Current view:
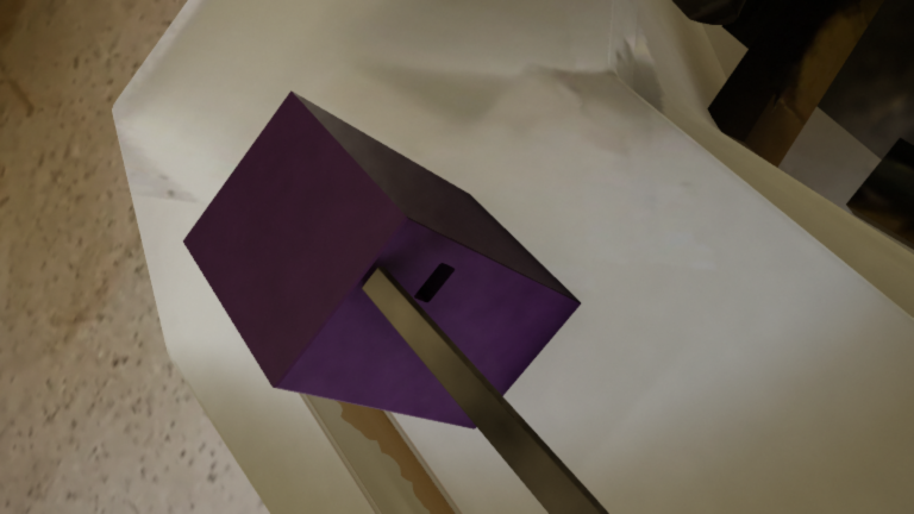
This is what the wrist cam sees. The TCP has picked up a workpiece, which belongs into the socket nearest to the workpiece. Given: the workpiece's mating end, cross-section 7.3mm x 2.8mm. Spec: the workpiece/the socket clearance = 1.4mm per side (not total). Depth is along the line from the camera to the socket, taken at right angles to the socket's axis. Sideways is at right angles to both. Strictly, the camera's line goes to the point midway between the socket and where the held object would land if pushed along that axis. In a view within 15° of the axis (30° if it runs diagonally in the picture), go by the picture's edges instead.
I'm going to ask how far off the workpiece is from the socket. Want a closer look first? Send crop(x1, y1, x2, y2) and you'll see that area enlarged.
crop(220, 120, 520, 420)
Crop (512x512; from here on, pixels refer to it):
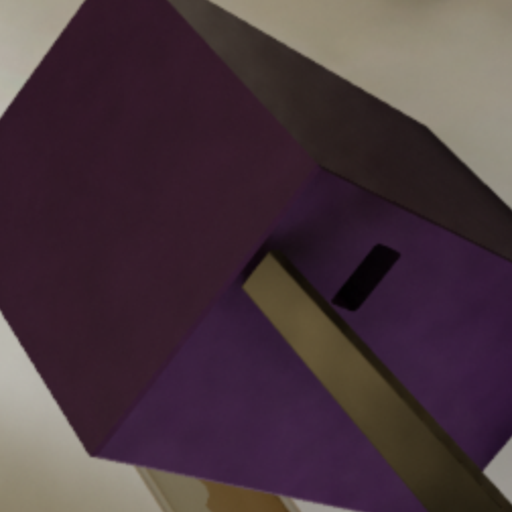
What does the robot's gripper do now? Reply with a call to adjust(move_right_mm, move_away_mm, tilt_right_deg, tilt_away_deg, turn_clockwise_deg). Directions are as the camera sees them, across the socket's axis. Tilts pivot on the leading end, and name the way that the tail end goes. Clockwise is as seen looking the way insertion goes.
adjust(9.1, 15.9, -1, -16, 7)
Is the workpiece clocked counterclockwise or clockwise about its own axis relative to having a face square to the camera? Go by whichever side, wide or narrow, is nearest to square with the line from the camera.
Counterclockwise
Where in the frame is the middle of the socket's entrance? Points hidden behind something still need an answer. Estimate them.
(366, 278)
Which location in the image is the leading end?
(260, 268)
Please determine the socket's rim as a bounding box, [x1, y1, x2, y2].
[329, 242, 402, 312]
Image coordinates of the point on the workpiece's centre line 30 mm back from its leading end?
(423, 455)
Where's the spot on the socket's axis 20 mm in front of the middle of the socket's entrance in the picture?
(454, 378)
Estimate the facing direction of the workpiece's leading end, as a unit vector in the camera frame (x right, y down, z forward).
[-0.64, -0.69, 0.35]
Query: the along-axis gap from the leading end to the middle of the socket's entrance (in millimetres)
1 mm
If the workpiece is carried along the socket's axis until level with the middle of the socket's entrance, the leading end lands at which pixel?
(257, 264)
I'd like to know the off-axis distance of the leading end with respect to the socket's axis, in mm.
18 mm
